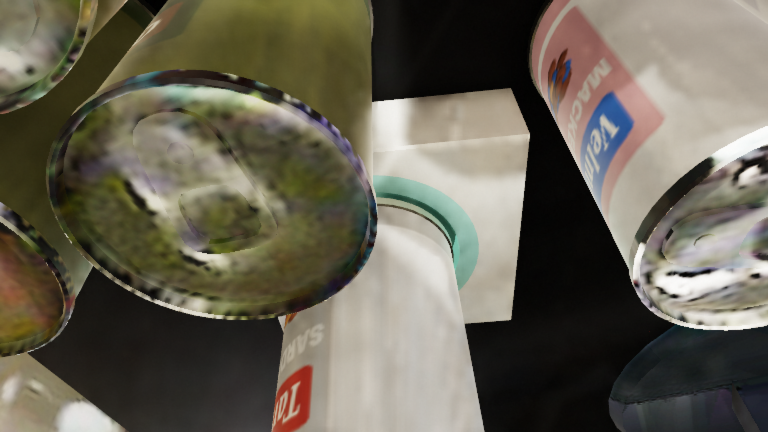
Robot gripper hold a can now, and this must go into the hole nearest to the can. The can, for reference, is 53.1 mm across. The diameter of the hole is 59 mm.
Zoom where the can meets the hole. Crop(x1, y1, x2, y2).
crop(120, 2, 550, 432)
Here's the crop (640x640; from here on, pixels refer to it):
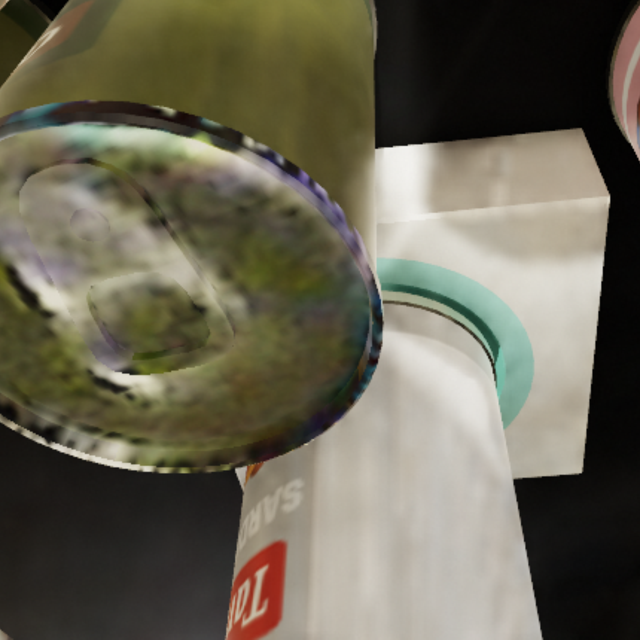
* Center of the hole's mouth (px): (378, 381)
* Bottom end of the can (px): (375, 382)
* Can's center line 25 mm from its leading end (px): (378, 473)
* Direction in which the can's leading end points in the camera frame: [-0.04, -0.67, 0.74]
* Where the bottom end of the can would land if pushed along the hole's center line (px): (375, 365)
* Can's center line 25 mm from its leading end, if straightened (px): (376, 473)
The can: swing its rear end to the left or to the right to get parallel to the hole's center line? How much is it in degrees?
Left, 1 deg
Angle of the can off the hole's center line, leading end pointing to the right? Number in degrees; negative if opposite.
-1
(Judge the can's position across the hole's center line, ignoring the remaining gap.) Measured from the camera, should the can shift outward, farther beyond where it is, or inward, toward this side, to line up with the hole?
Outward
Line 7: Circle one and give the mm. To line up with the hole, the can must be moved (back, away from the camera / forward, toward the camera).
Back, away from the camera, 5.5 mm
